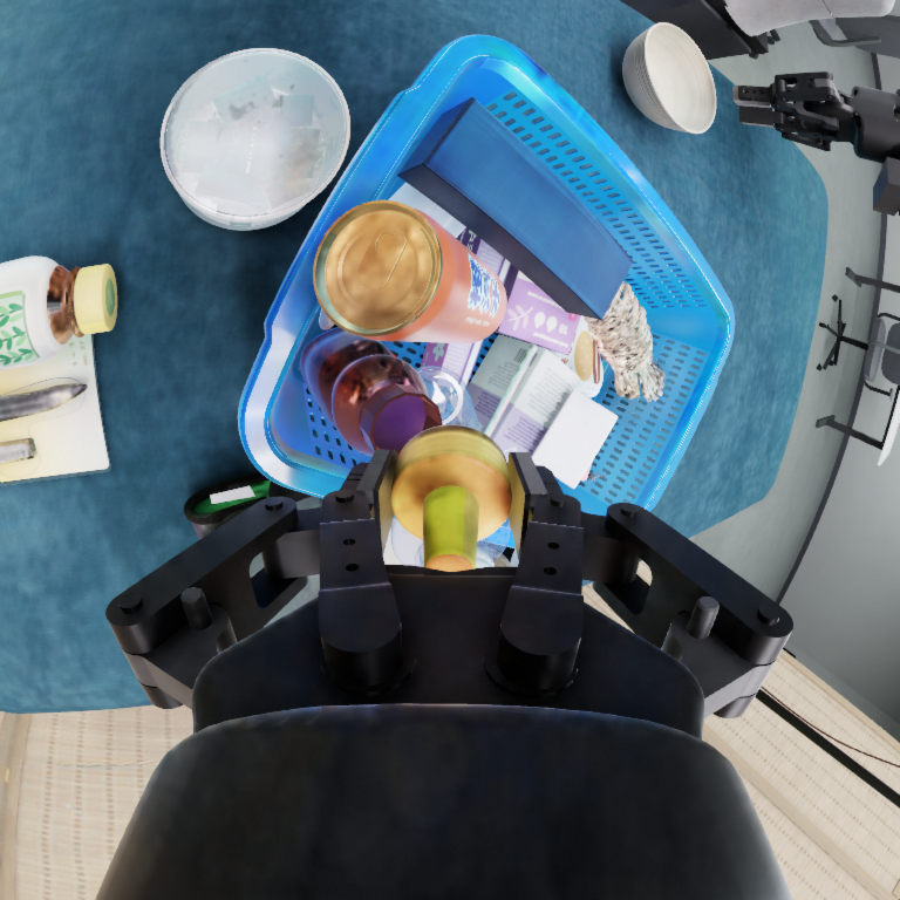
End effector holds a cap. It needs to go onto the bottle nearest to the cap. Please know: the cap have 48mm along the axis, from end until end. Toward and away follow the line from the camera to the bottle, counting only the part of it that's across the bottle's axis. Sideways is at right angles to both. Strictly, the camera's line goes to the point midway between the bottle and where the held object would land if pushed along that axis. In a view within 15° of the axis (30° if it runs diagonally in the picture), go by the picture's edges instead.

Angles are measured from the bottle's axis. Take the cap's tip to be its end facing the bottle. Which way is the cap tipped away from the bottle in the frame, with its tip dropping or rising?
rising
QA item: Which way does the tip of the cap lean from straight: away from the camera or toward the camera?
The tip leans 12° away from the camera.
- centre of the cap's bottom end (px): (451, 471)
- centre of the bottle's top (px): (407, 430)
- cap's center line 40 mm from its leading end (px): (450, 550)
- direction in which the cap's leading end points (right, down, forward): [0.01, -0.55, 0.83]
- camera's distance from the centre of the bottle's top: 19.9 cm
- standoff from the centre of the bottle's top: 43 mm
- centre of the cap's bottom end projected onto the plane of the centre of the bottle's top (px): (407, 431)
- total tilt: 29°
